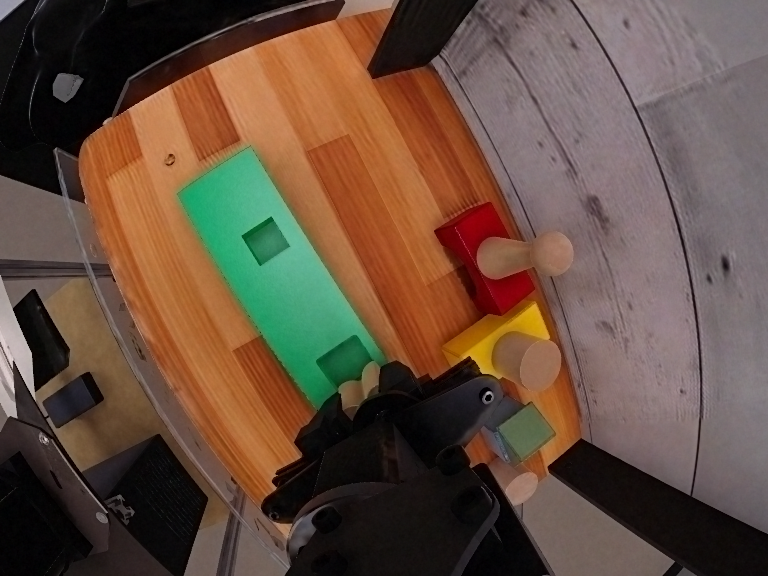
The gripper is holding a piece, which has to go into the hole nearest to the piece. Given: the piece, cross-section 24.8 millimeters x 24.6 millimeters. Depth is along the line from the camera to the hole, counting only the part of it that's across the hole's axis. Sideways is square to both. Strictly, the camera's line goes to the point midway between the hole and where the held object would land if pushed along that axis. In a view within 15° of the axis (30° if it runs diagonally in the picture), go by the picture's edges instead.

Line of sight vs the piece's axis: 29.8°
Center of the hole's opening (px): [348, 366]
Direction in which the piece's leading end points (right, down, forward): [-0.14, -0.22, 0.97]
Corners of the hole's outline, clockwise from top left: [314, 360], [355, 333], [382, 372], [342, 399]
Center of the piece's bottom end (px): [370, 389]

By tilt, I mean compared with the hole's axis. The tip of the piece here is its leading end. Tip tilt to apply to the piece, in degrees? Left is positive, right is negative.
+9.7°

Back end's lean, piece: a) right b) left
b

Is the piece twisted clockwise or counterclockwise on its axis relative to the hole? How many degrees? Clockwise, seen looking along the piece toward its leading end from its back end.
Counterclockwise, 8.1°

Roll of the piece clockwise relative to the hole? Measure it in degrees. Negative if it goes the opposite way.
-8.1

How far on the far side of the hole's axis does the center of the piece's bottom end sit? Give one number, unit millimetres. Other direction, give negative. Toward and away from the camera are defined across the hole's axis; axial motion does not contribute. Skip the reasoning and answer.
+15

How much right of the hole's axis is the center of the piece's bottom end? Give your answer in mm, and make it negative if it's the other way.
+4

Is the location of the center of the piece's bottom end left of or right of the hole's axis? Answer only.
Right
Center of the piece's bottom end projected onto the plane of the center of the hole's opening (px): [368, 386]
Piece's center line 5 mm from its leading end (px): [371, 393]
